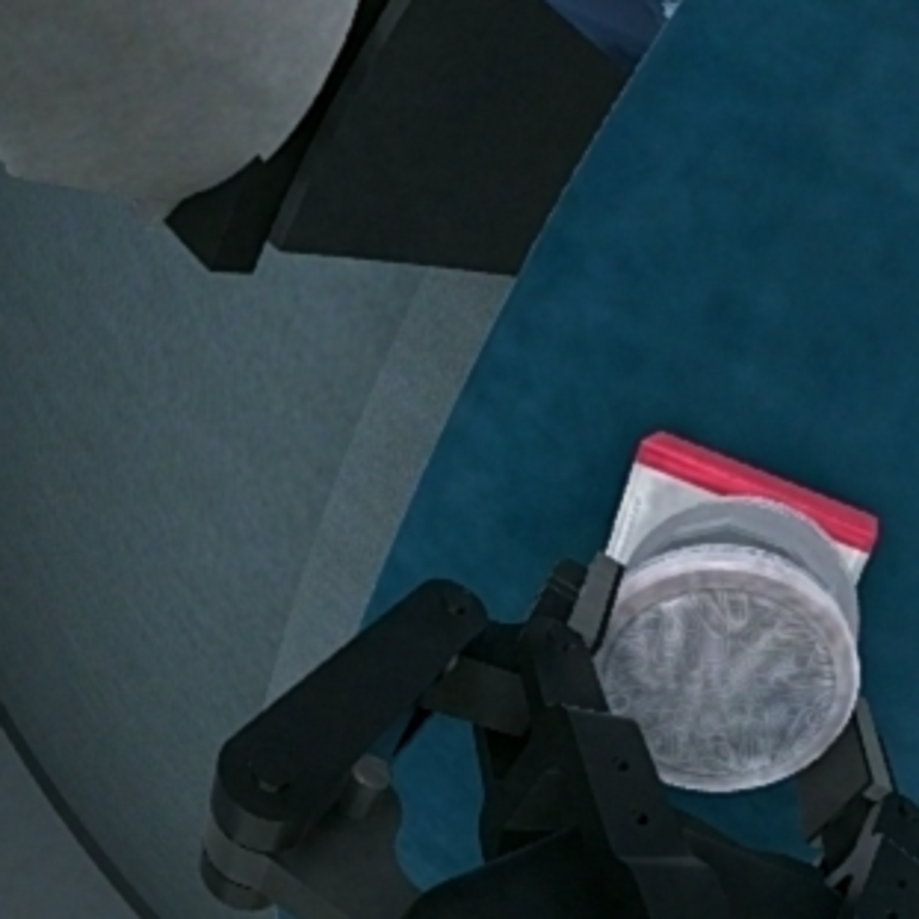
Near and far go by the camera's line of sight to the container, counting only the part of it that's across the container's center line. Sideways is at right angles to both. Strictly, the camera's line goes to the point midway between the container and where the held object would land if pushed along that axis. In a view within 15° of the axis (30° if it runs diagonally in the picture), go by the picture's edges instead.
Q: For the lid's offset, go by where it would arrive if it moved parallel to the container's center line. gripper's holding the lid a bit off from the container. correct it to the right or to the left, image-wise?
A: to the left
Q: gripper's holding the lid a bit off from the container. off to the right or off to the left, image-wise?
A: to the right
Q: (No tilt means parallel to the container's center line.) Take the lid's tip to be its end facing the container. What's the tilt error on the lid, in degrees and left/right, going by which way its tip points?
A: 14° left
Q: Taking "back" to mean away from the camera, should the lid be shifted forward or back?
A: forward
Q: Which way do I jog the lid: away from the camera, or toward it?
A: toward
